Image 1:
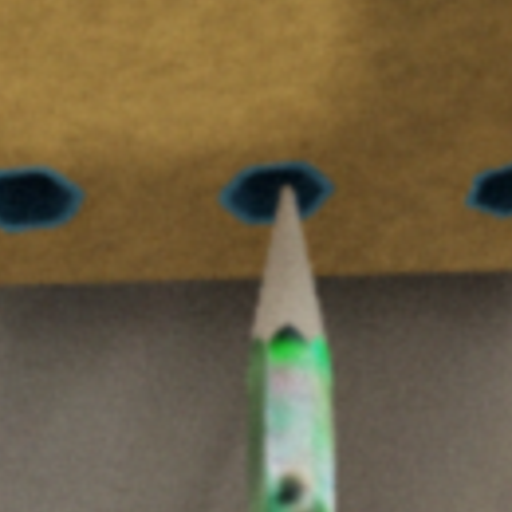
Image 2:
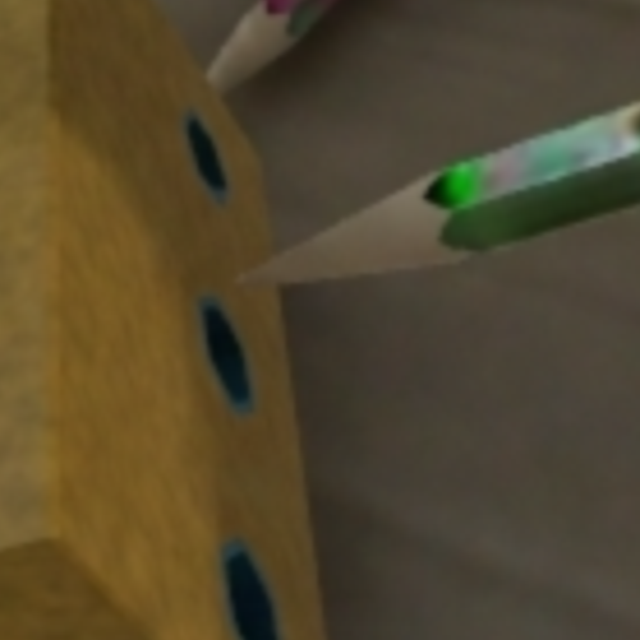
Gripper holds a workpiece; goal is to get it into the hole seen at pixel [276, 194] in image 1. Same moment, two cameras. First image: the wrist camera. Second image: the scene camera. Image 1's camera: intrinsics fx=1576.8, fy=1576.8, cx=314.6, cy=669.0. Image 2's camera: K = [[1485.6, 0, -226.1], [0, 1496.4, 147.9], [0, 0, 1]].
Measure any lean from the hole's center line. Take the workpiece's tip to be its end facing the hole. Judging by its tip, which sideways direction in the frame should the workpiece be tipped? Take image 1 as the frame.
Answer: Left

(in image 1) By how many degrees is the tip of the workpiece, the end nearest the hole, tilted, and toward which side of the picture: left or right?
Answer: 5° to the right

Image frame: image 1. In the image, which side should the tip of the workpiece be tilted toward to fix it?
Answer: Left

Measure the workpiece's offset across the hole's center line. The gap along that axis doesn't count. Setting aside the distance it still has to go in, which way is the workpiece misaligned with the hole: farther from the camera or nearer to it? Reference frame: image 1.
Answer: Nearer

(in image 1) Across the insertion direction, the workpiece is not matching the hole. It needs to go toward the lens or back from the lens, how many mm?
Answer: Back from the lens, 9.2 mm.

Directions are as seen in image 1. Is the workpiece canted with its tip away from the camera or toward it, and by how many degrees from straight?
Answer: Tip away from the camera, 9°

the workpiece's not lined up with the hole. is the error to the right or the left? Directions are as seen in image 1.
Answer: to the right

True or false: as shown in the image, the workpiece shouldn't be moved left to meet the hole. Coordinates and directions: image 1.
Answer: False

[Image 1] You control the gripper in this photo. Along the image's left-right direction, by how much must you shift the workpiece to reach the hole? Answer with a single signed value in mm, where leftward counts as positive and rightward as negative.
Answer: +1.0 mm
